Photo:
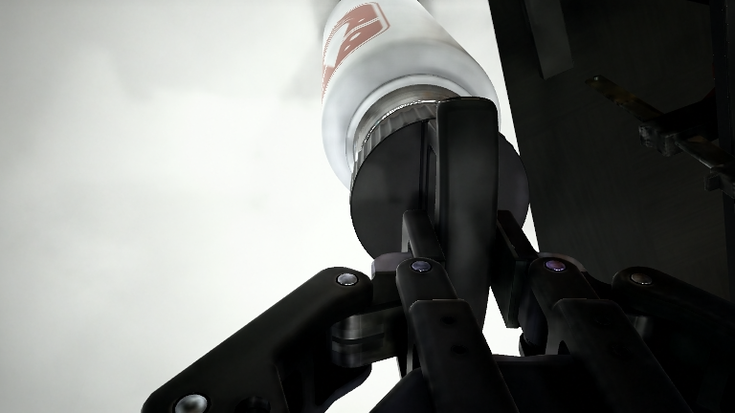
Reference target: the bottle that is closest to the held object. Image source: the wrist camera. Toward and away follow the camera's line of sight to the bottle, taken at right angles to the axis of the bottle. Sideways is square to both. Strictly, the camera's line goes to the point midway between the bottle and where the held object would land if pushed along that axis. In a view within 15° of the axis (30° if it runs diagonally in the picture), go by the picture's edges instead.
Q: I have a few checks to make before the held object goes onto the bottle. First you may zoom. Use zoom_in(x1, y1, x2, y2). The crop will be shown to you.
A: zoom_in(270, 80, 600, 410)
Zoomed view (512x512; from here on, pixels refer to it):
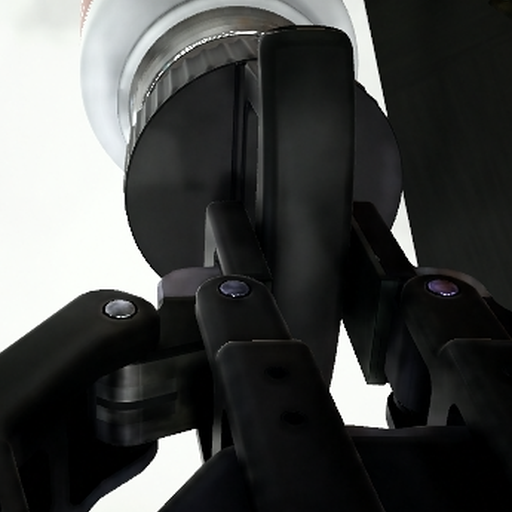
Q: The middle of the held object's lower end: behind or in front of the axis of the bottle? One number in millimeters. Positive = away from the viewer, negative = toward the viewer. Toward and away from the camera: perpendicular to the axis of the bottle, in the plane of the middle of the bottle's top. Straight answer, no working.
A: 3.6
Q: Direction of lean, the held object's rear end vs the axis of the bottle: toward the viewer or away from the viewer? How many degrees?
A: 7° toward
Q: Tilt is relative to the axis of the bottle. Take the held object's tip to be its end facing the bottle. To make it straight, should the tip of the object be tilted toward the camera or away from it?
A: The tip should be tilted 7° toward the camera.
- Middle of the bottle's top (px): (237, 126)
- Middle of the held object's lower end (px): (251, 162)
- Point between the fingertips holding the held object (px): (287, 243)
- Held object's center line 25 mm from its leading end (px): (266, 199)
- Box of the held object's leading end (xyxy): [125, 36, 375, 272]
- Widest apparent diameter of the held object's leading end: 254 px
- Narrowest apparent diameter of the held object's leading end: 231 px
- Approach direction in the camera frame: [-0.07, -0.50, 0.86]
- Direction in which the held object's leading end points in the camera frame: [-0.03, -0.40, 0.92]
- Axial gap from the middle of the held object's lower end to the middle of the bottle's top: 15.3 mm
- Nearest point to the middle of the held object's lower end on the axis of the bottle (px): (246, 151)
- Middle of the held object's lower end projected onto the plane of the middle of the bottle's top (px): (241, 137)
